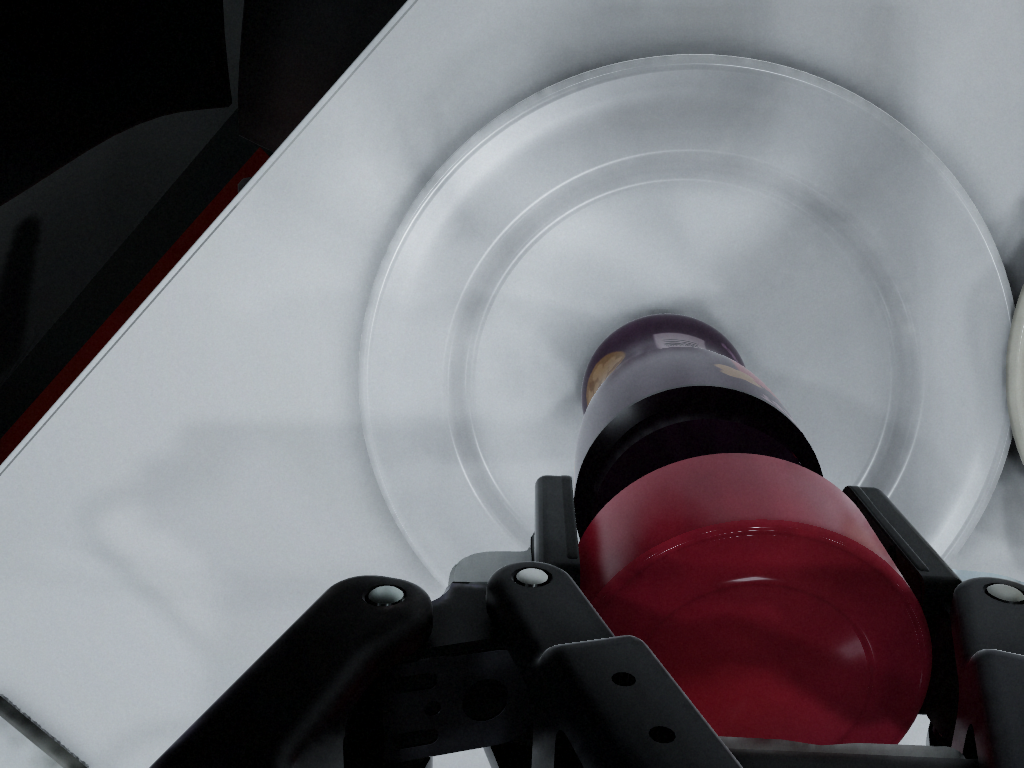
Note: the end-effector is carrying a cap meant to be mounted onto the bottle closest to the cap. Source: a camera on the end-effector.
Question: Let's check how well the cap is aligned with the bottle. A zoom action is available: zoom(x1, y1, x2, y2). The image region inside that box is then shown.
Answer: zoom(410, 158, 1020, 768)
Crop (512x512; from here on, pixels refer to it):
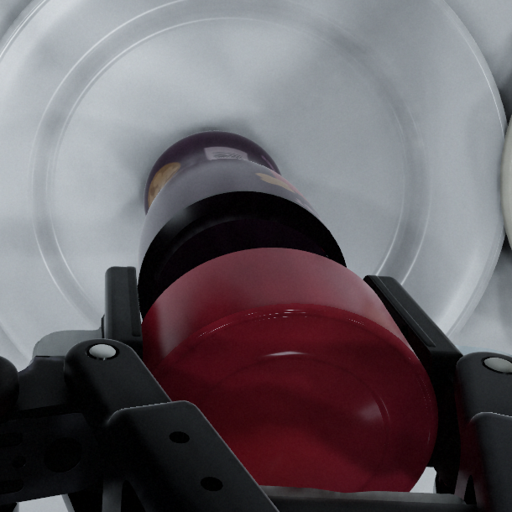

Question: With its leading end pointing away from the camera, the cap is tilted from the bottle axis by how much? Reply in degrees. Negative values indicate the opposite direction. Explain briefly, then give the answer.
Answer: Leading end at (262, 364)
20 mm back along its center line: (283, 433)
If it were straight, that would be at (278, 417)
The difference has a component of 16.9 px further from the camera
At about 5.5 px/mm, that's 16.9 / 5.5 = 3.1 mm
Its back end leans asin(3.1 / 20) = 9° that way, so its leading end points nearer to the camera
Answer: -9

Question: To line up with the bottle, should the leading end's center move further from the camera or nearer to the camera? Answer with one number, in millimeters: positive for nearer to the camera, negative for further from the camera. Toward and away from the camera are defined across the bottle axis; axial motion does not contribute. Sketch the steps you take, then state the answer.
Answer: Leading end at (262, 364), bottle at (247, 310)
Gap along the axis ≈ 25.0 mm
Pushed straight on, it lands at (247, 314)
Its miss has a component of 3.5 px further from the camera
Scale that way ≈ 4.25 px/mm
Offset = 3.5 / 4.25 = 0.8 mm
Answer: 0.8
